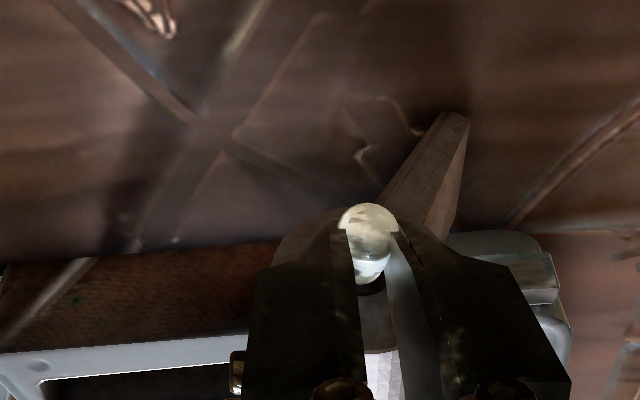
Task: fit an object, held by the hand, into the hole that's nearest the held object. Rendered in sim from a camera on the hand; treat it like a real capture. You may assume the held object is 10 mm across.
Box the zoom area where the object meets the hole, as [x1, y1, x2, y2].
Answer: [260, 120, 490, 350]
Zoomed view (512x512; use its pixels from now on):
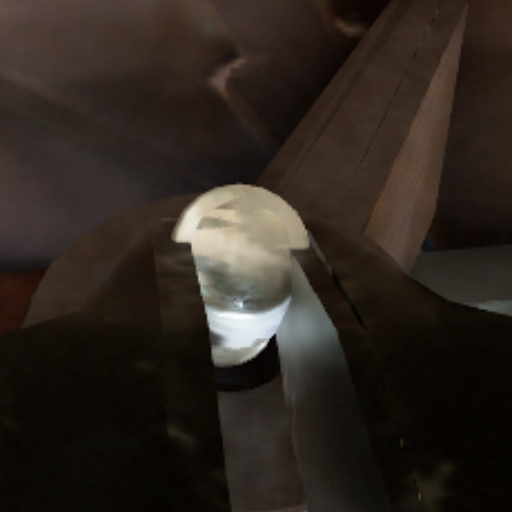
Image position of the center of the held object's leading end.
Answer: (221, 316)
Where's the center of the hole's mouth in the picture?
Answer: (227, 338)
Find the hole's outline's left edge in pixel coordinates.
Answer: (160, 336)
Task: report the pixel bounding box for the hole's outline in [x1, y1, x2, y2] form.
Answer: [160, 288, 295, 392]
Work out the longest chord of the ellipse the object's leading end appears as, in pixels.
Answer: 107 px
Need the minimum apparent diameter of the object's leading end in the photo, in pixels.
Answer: 102 px
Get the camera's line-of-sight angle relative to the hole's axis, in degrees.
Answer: 40°
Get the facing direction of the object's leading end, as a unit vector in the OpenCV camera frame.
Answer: [-0.01, 0.29, 0.96]
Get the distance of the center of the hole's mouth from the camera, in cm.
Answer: 14.5 cm
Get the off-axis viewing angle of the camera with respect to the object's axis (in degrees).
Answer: 13°
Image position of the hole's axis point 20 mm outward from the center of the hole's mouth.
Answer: (233, 172)
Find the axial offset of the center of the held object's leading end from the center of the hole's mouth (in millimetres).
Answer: 2.9 mm
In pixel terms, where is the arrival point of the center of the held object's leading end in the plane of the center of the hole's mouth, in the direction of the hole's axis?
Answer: (220, 338)
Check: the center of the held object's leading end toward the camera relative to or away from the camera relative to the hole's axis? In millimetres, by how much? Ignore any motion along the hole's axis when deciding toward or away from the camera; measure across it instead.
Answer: 0.0 mm
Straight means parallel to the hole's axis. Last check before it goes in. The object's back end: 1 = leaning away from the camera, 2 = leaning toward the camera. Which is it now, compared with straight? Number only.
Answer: 2
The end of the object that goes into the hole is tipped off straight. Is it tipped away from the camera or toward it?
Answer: away
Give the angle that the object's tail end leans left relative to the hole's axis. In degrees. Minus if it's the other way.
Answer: -3
